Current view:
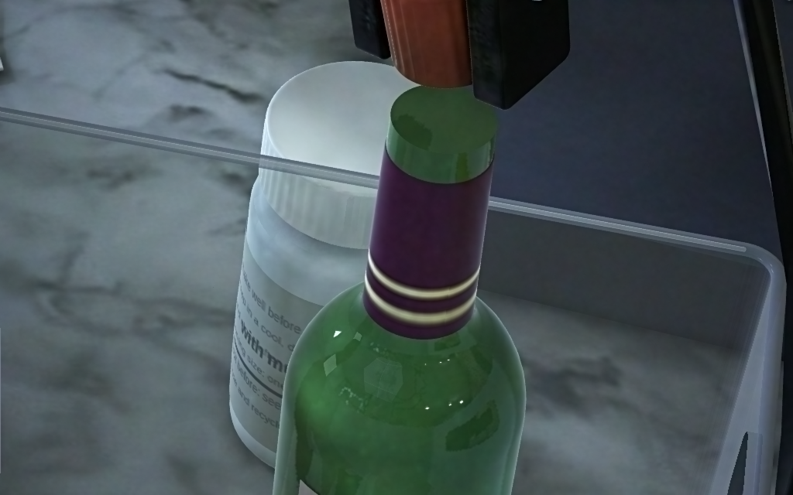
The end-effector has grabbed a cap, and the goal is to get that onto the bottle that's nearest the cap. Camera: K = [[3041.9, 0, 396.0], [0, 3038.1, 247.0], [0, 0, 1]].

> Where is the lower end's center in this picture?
(454, 46)
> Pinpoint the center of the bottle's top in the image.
(444, 118)
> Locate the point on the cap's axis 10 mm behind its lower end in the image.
(447, 5)
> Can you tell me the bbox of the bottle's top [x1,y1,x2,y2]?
[390, 82, 497, 153]
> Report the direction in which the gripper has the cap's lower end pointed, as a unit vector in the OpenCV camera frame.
[0.14, 0.70, 0.70]
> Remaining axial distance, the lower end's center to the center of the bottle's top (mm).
19.5 mm
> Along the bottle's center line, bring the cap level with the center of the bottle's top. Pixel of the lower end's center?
(443, 125)
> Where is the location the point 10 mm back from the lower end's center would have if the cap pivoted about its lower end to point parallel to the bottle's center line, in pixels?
(460, 3)
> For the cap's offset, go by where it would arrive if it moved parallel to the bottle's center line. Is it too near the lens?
Yes
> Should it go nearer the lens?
No
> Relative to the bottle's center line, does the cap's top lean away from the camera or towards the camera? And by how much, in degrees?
3 degrees towards
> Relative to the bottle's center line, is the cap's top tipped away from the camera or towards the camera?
Towards
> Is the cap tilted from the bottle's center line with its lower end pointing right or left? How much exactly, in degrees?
13 degrees right
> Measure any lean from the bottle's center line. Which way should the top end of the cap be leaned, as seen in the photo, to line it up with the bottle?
Right
